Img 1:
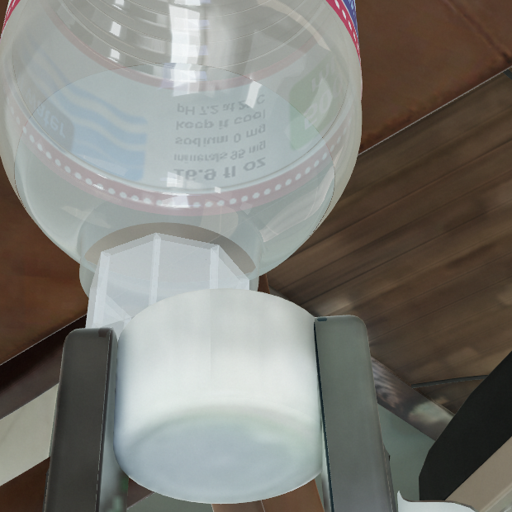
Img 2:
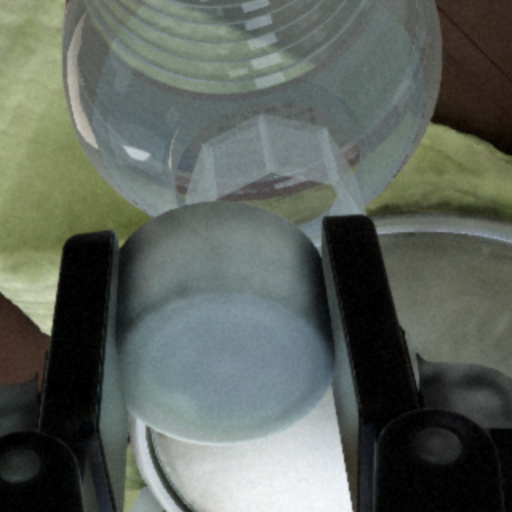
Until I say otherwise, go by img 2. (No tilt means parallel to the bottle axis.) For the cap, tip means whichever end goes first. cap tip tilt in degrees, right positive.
2
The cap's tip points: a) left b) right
b
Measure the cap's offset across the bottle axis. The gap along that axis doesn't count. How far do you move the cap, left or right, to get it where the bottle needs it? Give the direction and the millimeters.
9.4 mm right
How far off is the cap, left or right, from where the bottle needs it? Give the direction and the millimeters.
9.4 mm left
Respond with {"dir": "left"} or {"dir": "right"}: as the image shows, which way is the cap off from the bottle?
{"dir": "left"}
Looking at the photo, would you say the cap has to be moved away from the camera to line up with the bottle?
No
